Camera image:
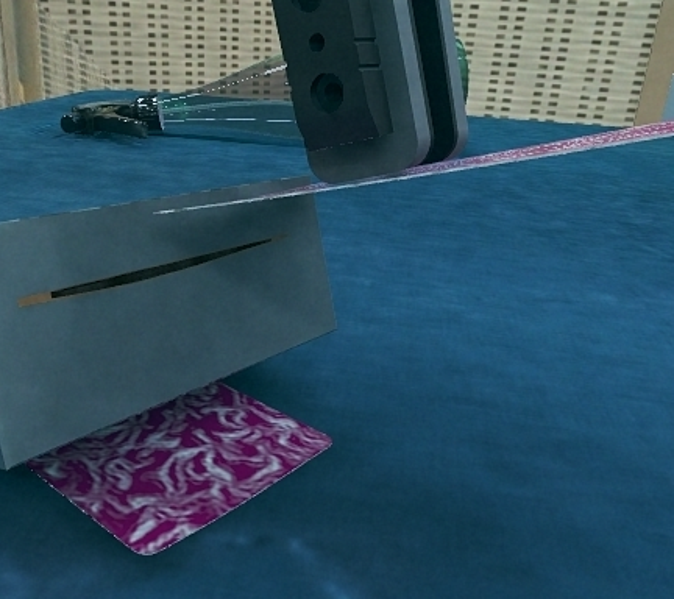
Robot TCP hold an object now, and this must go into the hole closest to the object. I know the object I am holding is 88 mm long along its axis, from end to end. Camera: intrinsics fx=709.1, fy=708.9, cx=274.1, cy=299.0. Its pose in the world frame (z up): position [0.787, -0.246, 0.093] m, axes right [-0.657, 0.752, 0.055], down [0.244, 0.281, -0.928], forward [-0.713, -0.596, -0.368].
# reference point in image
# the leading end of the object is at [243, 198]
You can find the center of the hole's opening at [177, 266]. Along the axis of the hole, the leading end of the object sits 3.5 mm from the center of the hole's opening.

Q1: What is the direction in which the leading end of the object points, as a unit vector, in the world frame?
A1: [0.08, -0.95, -0.31]
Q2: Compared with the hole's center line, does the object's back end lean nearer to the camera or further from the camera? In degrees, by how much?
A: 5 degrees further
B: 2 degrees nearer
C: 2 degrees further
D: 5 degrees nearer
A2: A
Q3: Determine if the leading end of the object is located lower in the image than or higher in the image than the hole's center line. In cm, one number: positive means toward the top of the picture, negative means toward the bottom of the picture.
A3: 1.2
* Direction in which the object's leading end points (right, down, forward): [-0.78, 0.04, 0.62]
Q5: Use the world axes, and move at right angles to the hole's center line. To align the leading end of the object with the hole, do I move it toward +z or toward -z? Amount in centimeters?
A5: 1.0 cm -z
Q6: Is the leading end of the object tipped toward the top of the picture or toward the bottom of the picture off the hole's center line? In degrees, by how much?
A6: 1 degree up
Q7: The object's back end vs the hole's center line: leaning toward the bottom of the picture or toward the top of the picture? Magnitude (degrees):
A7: 1 degree down
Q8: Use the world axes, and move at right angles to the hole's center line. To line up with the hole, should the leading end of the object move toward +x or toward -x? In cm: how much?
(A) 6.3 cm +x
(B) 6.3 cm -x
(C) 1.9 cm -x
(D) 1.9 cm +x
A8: D
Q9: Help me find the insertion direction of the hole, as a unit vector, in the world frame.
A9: [0.00, -0.94, -0.33]
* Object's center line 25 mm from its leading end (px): [340, 182]
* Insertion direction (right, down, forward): [-0.73, 0.04, 0.68]
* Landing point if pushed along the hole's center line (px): [232, 200]
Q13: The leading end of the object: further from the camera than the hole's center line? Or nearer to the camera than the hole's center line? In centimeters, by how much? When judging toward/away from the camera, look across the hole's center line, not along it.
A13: 1.8 cm further
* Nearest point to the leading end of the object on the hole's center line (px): [188, 265]
